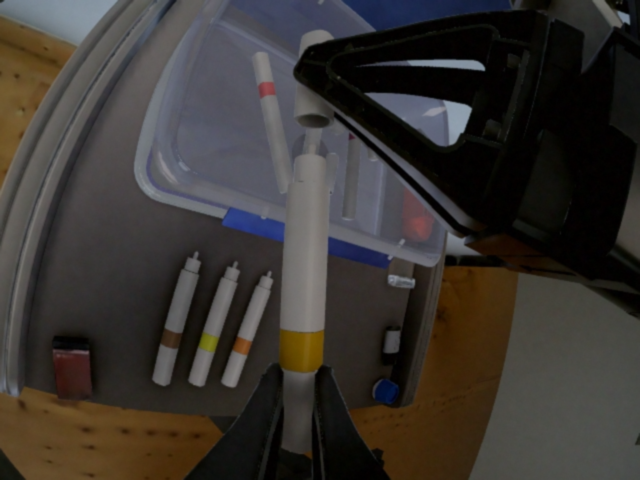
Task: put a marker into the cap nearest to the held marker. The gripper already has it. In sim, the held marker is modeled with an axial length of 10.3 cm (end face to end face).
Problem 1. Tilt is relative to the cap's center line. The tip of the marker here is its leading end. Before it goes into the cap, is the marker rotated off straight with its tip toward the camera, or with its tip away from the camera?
It's rotated with its tip away from the camera.
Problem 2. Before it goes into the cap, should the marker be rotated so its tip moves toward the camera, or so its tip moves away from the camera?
It should be rotated so its tip moves toward the camera.
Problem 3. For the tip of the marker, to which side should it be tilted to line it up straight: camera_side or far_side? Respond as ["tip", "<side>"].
["tip", "camera_side"]
